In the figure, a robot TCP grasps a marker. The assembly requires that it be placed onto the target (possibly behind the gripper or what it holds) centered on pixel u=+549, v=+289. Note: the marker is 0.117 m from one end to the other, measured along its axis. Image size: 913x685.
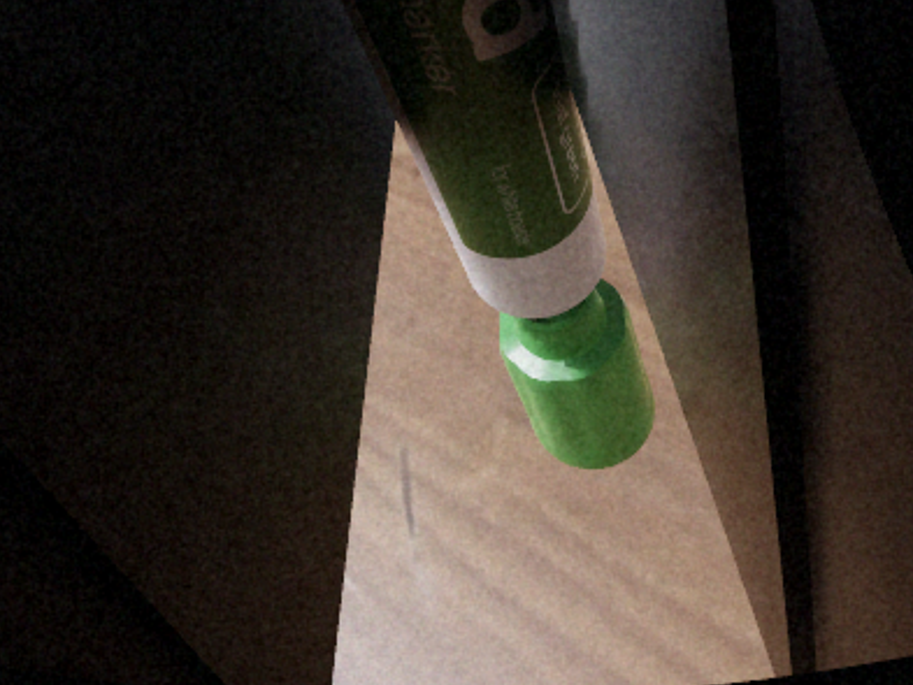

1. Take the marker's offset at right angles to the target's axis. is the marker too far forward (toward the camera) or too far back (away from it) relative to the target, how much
too far back, 2.1 mm
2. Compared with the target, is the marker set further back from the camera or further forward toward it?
Further back
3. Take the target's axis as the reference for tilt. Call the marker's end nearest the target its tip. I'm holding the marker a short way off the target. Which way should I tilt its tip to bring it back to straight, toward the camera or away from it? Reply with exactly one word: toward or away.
toward
